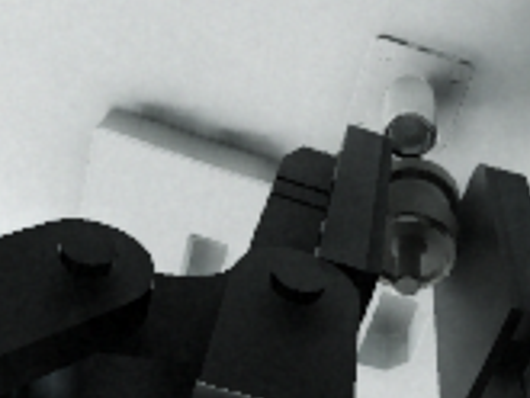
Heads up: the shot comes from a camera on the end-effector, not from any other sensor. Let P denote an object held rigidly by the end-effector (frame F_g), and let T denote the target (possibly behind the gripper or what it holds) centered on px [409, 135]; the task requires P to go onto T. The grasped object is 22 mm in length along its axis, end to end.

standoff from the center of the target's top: 2.3 mm
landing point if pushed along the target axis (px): (411, 189)
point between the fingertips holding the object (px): (414, 229)
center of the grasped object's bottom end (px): (411, 197)

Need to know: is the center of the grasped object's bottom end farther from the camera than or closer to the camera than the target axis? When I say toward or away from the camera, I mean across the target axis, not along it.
farther

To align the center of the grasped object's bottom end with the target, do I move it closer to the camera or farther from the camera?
closer
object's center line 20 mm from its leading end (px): (407, 276)

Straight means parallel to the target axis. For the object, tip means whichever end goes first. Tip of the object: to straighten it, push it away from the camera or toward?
Away
